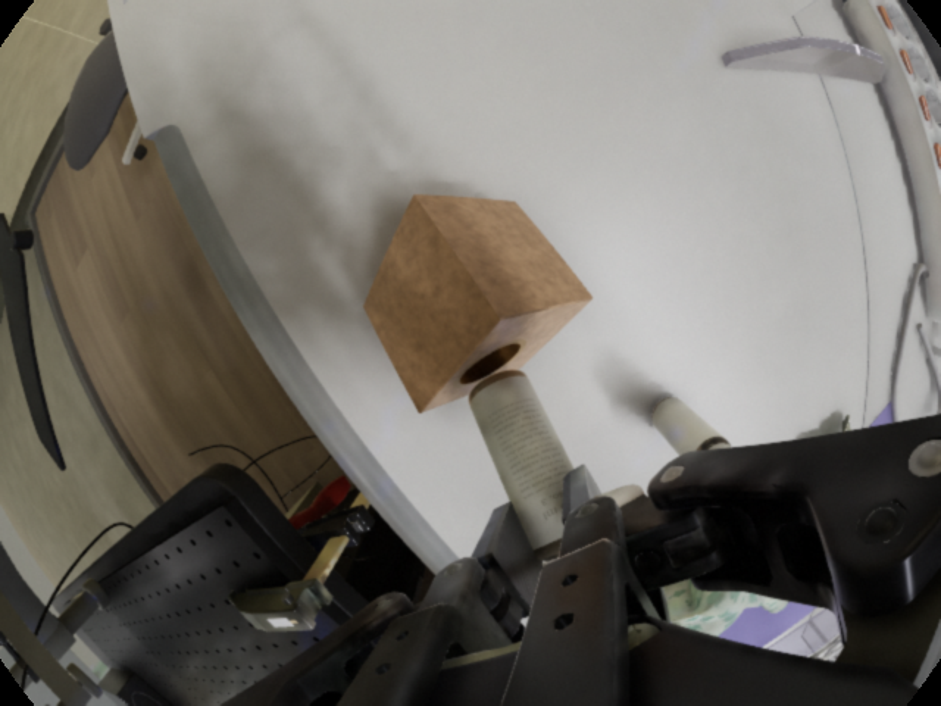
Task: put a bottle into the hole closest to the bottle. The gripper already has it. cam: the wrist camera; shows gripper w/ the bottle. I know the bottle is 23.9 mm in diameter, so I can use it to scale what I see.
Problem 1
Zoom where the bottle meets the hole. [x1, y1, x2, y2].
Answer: [380, 300, 670, 590]
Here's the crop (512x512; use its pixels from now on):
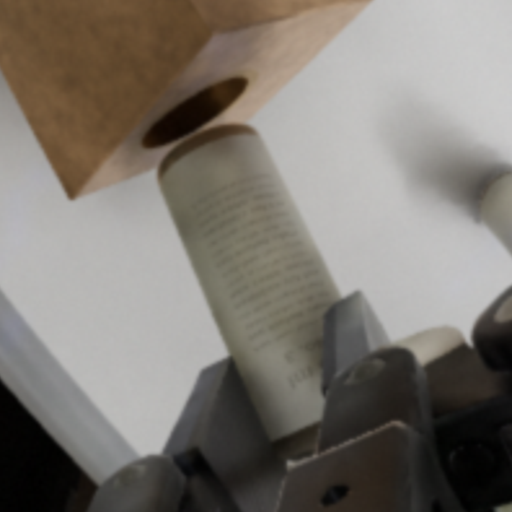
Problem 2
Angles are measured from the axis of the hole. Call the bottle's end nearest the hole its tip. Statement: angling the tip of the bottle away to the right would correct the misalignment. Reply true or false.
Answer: false
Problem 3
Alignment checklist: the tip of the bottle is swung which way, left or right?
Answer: right
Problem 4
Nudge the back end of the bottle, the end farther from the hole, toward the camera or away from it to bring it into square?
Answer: Away from it
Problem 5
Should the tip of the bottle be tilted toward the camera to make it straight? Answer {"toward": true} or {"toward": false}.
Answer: {"toward": true}
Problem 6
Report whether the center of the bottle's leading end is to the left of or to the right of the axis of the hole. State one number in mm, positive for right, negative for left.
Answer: -2.4
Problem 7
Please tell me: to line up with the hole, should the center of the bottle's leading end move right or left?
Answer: Right
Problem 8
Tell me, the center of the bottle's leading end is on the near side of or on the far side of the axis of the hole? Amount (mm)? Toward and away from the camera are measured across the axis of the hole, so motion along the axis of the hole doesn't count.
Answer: Hard to tell from this view: probably between 9.0 mm to the near side and 1.0 mm to the far side. A closer look or another angle would help.
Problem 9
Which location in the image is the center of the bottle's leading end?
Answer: x=206, y=152
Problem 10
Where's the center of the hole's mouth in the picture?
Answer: x=195, y=113
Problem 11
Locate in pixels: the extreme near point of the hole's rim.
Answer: x=186, y=99
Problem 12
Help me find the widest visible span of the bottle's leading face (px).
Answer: 111
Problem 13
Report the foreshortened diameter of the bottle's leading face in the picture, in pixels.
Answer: 47
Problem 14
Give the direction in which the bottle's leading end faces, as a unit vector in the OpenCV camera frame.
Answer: [-0.35, -0.78, 0.51]
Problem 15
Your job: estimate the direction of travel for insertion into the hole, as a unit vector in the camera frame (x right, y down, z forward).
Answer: [-0.50, -0.81, 0.30]
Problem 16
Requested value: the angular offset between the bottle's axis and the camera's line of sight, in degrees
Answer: 65
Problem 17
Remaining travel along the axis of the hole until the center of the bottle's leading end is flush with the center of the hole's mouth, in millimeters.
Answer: 8.5 mm
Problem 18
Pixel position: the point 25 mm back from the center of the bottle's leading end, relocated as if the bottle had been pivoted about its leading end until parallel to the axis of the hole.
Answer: x=269, y=254
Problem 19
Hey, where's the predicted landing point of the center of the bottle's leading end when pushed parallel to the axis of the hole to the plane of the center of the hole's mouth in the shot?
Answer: x=185, y=119
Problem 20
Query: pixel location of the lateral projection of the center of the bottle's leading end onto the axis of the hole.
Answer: x=216, y=147
